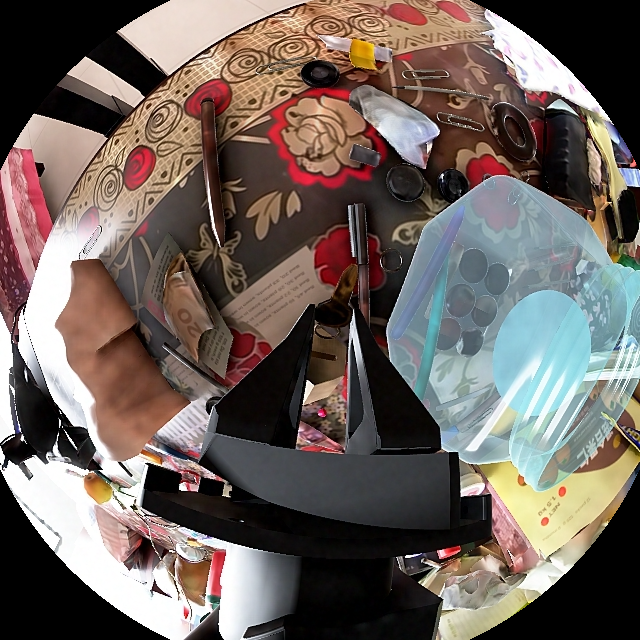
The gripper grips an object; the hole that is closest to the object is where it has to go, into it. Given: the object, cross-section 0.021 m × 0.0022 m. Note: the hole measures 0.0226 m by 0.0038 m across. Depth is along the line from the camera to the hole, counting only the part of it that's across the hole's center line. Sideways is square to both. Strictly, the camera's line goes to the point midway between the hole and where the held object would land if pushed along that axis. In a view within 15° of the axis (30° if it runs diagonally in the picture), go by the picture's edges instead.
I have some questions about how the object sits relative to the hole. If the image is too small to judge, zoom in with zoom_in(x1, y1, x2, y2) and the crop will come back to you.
zoom_in(240, 250, 370, 380)
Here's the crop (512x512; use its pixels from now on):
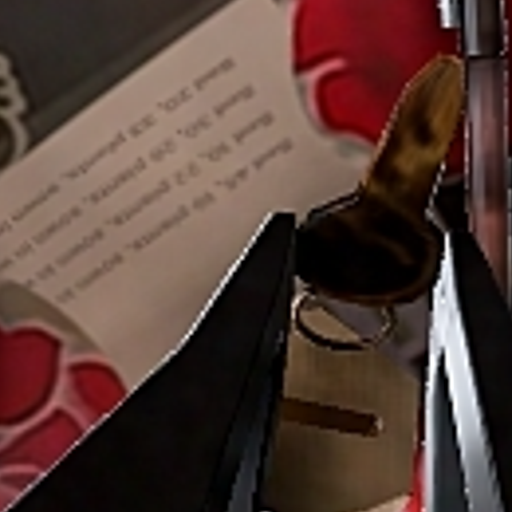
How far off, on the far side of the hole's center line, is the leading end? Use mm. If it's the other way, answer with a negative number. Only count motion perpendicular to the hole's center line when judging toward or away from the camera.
12
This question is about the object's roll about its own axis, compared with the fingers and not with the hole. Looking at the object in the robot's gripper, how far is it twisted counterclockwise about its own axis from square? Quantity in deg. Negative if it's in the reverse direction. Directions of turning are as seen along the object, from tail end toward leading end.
-1
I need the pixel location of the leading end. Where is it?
(330, 347)
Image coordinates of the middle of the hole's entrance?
(307, 412)
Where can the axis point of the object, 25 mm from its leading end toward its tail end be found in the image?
(375, 239)
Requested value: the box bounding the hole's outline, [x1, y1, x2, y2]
[228, 388, 384, 436]
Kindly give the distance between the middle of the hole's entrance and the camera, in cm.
13.6 cm
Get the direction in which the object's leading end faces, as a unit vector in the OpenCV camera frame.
[-0.22, 0.60, 0.77]
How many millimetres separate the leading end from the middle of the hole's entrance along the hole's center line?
0 mm
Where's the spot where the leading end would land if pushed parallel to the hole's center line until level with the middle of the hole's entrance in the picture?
(329, 348)
